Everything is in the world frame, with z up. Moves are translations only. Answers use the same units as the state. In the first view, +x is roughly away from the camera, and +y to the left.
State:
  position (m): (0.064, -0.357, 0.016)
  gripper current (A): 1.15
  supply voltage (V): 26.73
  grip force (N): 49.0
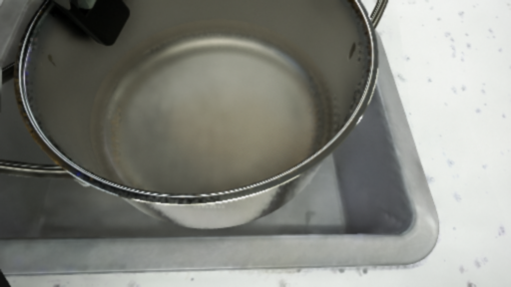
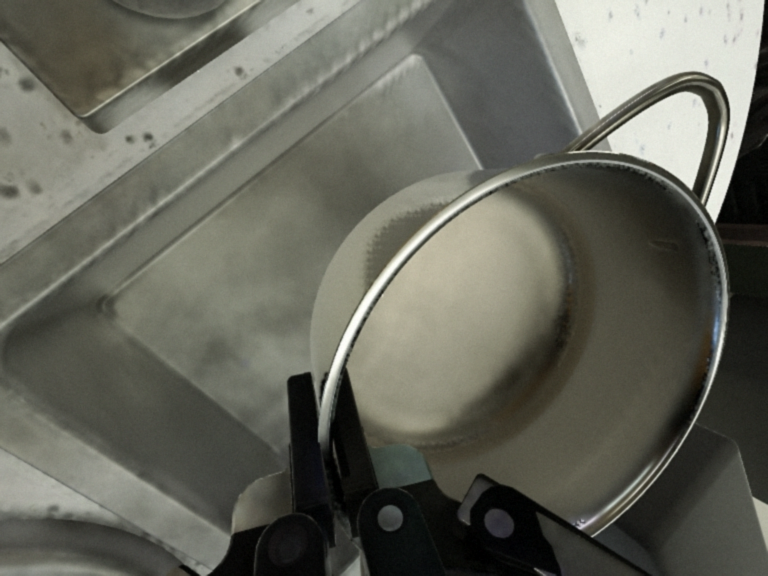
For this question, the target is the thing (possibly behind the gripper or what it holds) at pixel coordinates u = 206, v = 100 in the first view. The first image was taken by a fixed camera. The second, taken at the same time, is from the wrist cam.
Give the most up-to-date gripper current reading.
1.15 A

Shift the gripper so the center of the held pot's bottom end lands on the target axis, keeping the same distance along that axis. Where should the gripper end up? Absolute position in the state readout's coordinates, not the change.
(0.083, -0.352, 0.016)
